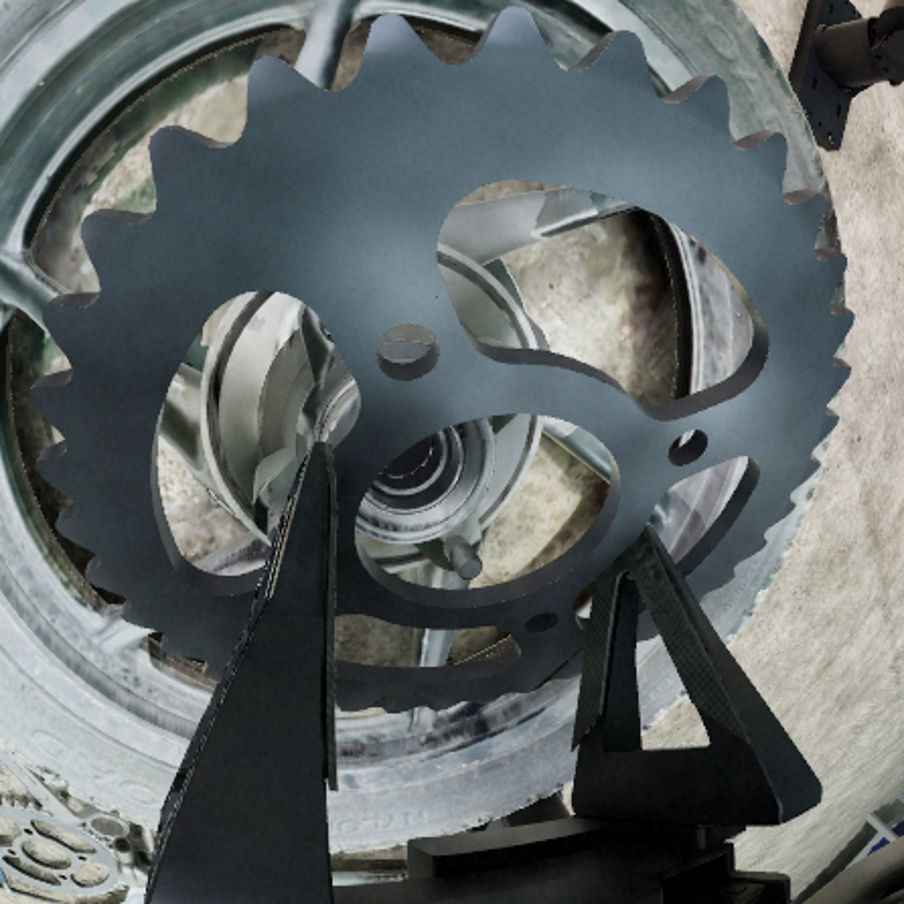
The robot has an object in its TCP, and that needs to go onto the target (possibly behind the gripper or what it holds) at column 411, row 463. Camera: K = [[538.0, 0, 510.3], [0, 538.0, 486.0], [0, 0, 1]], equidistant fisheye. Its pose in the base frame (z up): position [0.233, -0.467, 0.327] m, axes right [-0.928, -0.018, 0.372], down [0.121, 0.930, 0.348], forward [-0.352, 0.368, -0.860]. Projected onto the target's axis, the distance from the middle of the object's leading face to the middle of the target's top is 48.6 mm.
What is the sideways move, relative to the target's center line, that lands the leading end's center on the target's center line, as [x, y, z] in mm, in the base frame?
[7.1, 4.6, 0.0]

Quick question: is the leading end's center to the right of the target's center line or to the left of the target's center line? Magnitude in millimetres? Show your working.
Leading end at (487, 507), target at (411, 463)
Gap along the axis ≈ 48.6 mm
Pushed straight on, it lands at (433, 446)
Its miss has a component of 23.3 px to the right
Scale that way ≈ 3.23 px/mm
Offset = 23.3 / 3.23 = 7.2 mm
Final answer: Right, 7.2 mm

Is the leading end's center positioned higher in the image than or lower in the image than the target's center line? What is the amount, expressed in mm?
Higher, 4.4 mm

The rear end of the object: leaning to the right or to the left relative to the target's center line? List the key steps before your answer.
Leading end at (487, 507)
10 mm back along its center line: (497, 541)
If it were straight, that would be at (503, 526)
The difference has a component of 4.4 px to the left
At about 4.55 px/mm, that's 4.4 / 4.55 = 1.0 mm
Its rear end leans asin(1.0 / 10) = 6° that way, so its leading end points to the right
Final answer: Left

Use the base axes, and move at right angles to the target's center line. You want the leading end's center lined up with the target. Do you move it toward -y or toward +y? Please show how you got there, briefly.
Move to the right ≈ -7.2 mm, along [-1.00, -0.02, 0.00]
Move toward the bottom of the picture ≈ 4.4 mm, along [-0.02, 1.00, 0.00]
y: -7.2 × -0.02 + 4.4 × 1.0 = 4.5 mm
Final answer: +y

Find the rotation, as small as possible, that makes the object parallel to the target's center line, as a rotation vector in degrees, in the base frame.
[21, -5, 0]

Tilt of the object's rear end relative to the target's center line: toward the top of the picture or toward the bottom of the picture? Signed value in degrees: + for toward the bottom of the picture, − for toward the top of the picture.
21

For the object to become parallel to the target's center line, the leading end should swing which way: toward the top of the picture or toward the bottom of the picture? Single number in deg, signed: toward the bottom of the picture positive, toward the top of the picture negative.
21
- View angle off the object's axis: 47°
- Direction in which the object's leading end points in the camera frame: [-0.25, -0.67, 0.70]
